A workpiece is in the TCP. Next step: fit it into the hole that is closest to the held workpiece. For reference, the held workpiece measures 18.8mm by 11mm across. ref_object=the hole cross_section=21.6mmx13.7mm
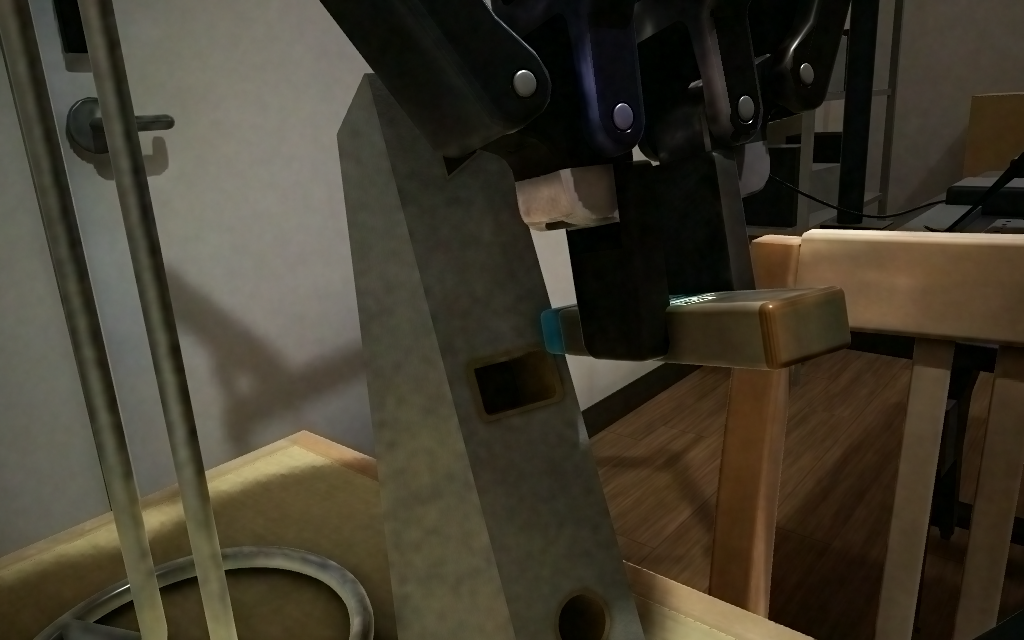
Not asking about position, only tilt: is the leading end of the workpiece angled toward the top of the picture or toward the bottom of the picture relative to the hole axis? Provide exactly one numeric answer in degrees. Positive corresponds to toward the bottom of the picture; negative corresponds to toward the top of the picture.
-11.7

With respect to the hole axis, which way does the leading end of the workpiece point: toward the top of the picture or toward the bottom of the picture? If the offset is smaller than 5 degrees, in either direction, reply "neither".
Up

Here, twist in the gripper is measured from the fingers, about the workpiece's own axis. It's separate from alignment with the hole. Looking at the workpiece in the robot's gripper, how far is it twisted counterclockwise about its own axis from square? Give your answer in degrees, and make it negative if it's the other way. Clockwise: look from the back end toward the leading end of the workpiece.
+0.1

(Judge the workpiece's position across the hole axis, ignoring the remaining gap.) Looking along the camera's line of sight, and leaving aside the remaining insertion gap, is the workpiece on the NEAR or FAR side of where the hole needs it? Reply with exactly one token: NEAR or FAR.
FAR

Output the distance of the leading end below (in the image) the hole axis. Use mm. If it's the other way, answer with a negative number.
-8.6

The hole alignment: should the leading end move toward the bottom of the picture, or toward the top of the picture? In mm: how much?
Down, 8.6 mm

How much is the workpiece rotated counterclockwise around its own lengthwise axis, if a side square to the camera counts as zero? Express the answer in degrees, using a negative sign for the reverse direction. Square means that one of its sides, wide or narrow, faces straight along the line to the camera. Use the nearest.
+11.6

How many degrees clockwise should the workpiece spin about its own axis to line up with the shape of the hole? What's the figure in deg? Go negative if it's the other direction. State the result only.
-0.1
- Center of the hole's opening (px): (516, 381)
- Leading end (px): (571, 325)
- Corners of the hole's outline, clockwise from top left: (472, 364), (544, 347), (558, 396), (486, 417)
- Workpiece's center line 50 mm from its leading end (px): (711, 326)
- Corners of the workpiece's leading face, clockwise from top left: (536, 311), (598, 297), (605, 338), (544, 354)
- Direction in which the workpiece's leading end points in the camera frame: [-0.46, 0.00, 0.89]
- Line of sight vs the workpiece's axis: 32.1 degrees
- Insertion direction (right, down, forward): [-0.41, 0.20, 0.89]
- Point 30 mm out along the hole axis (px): (571, 364)
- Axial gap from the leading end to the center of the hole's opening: 15.0 mm
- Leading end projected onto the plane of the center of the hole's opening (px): (545, 336)
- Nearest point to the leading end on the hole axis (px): (541, 373)
